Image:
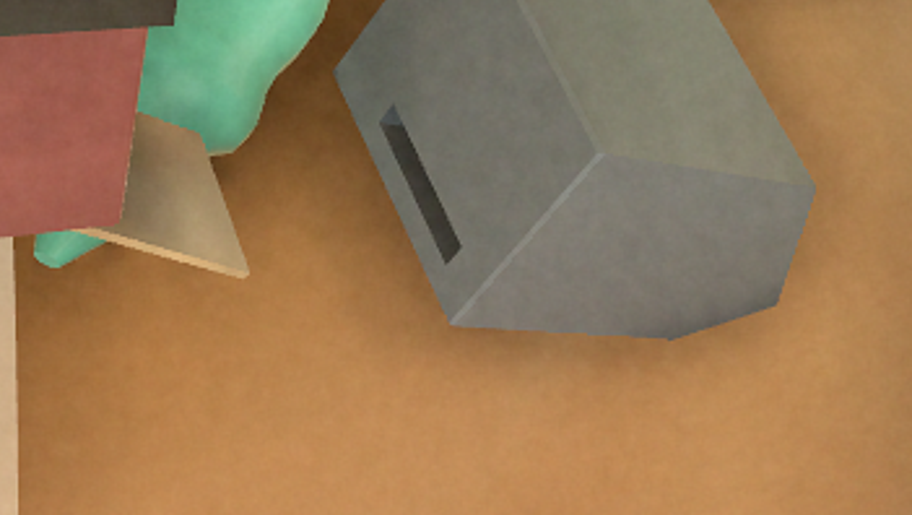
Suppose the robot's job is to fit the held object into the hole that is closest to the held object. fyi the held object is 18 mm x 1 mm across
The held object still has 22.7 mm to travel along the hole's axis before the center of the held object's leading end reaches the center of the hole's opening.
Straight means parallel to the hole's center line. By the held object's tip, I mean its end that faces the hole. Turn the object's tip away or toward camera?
toward
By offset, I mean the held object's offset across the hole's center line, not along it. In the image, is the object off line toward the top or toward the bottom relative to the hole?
Toward the bottom
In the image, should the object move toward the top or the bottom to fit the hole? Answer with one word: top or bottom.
top
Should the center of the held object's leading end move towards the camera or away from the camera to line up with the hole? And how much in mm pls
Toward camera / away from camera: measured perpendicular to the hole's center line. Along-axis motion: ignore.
Towards, 1.8 mm
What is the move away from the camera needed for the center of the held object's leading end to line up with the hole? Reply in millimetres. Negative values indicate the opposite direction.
-1.8
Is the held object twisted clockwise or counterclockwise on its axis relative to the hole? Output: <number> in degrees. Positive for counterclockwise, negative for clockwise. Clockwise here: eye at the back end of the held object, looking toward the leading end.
-1
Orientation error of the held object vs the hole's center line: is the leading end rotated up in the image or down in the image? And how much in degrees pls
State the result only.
Down, 10 degrees
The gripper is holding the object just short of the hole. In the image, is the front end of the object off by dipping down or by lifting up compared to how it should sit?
down
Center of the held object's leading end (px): (221, 204)
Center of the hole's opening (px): (419, 183)
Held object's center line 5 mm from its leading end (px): (181, 192)
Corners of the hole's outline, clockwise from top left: (393, 103), (461, 247), (446, 265), (378, 122)
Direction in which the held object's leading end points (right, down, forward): [0.54, 0.17, 0.82]
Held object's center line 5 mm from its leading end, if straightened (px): (176, 200)
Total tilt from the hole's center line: 11 degrees
